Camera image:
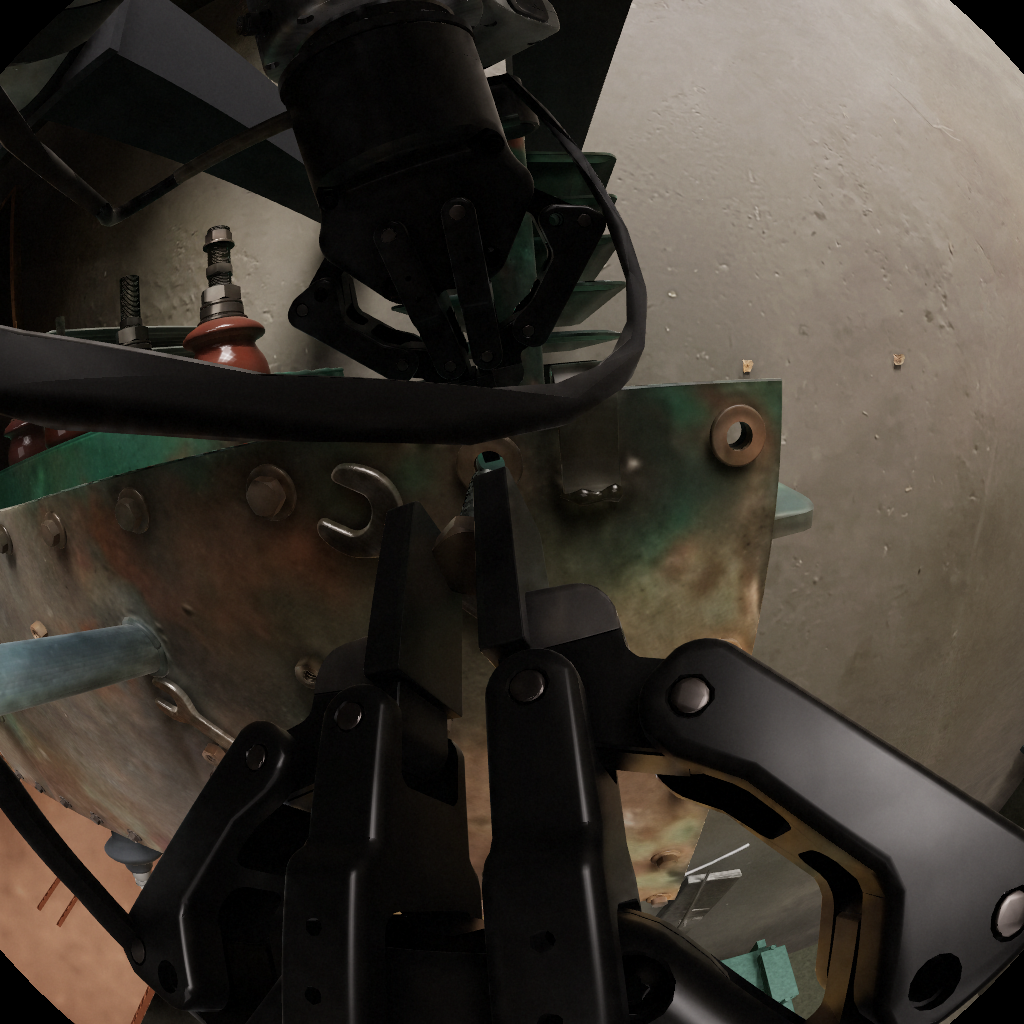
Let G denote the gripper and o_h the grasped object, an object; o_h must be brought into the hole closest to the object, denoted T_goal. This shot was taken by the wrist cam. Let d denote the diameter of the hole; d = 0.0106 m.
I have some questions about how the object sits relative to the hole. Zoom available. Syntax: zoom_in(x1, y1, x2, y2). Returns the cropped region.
zoom_in(400, 410, 530, 540)
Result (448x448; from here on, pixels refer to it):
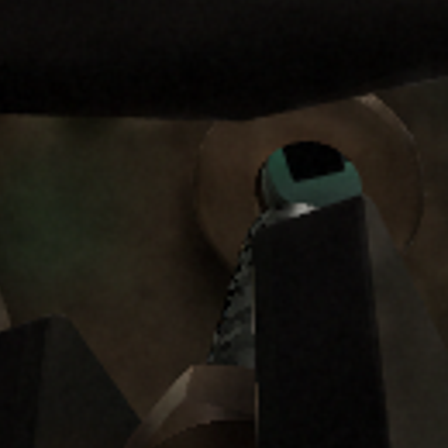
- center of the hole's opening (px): (307,194)
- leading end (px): (297,252)
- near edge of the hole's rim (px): (320,142)
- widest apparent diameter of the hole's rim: 110 px
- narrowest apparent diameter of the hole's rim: 104 px
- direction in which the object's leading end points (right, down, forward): [0.02, -0.39, 0.92]
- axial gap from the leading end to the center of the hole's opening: 31 mm
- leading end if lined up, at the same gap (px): (281,296)
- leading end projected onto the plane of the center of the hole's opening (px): (320,157)

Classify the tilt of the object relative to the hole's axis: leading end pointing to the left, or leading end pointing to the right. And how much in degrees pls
Hard to tell from this view: somewhere between 14 deg left and 18 deg right. I'd look again from closer, or from another side.

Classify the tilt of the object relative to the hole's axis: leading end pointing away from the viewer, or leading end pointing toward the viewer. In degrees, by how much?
Can't tell exactly from this view: probably between 16 deg toward and 16 deg away. A closer look or another angle would help.

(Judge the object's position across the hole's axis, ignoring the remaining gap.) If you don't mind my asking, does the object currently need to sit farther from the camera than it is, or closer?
farther
